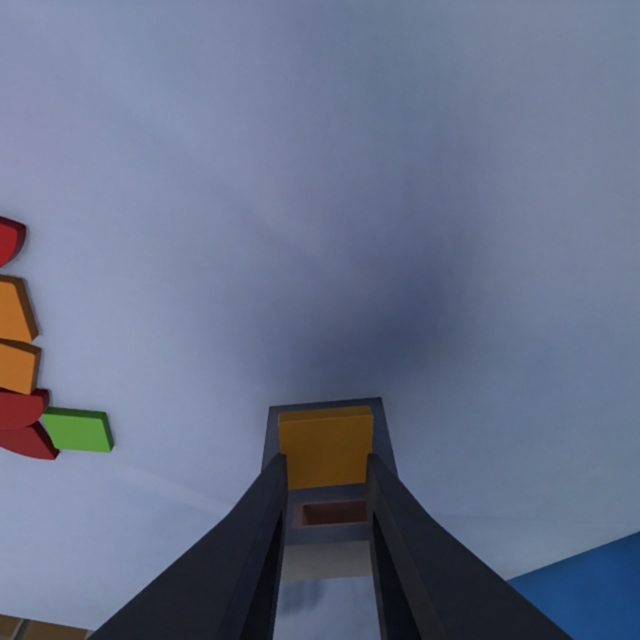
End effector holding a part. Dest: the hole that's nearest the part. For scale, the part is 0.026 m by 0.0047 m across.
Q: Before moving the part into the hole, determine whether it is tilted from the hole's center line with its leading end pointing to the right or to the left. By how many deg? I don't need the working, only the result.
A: left, 6 degrees
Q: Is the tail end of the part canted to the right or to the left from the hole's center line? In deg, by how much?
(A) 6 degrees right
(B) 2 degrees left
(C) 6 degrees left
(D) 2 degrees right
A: A
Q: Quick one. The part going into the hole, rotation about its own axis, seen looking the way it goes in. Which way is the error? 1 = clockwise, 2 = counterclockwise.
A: 2
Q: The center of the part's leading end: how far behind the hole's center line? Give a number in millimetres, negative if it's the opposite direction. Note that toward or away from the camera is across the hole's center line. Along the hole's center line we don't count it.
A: 0.0
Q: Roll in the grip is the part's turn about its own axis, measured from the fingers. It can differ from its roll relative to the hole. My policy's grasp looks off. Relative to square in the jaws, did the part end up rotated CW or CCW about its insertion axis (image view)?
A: CCW
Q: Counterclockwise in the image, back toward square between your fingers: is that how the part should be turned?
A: No
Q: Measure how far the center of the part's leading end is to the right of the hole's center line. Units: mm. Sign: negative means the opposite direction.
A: -3.7
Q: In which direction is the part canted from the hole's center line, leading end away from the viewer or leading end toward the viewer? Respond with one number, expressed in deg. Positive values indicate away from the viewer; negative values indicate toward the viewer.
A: -9
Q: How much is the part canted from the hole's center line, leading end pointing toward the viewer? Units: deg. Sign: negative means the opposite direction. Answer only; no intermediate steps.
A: 9
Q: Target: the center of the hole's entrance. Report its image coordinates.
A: (343, 512)
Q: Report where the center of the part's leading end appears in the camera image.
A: (326, 479)
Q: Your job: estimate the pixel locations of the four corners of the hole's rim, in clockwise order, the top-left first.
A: (302, 505), (382, 499), (386, 519), (302, 525)
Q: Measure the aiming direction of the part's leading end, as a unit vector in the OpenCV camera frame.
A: [0.02, 0.90, 0.43]
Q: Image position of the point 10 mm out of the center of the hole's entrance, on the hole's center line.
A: (341, 497)
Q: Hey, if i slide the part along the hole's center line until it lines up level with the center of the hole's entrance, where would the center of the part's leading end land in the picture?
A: (332, 514)
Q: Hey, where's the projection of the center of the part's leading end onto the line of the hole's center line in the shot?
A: (338, 477)
